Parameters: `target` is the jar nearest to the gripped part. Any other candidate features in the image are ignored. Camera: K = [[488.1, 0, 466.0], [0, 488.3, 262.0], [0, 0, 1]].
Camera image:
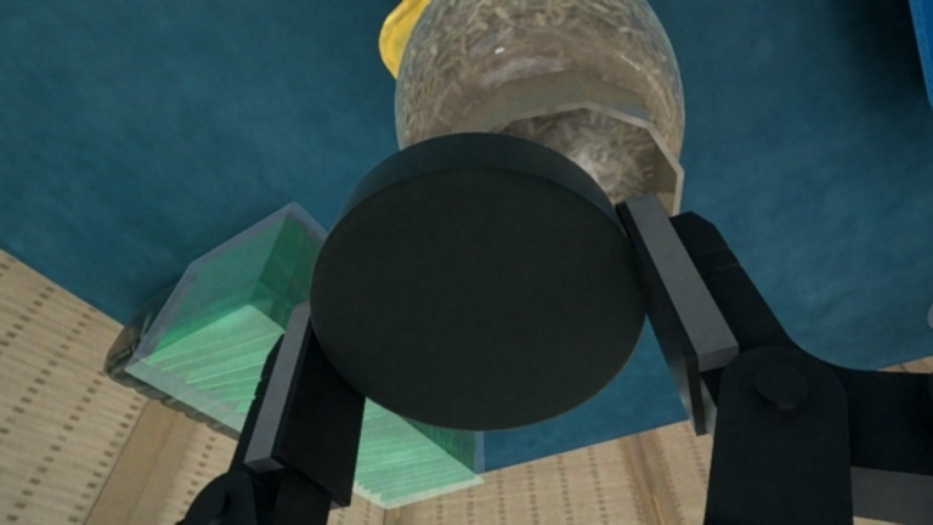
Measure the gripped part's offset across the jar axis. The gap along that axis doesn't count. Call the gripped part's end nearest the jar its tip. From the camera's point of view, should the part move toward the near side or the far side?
Toward the near side.
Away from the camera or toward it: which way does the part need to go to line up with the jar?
toward
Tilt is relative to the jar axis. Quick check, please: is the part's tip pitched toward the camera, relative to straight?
No
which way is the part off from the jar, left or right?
left
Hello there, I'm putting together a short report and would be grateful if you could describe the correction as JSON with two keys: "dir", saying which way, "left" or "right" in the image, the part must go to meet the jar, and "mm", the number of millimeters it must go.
{"dir": "right", "mm": 19}
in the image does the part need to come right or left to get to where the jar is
right
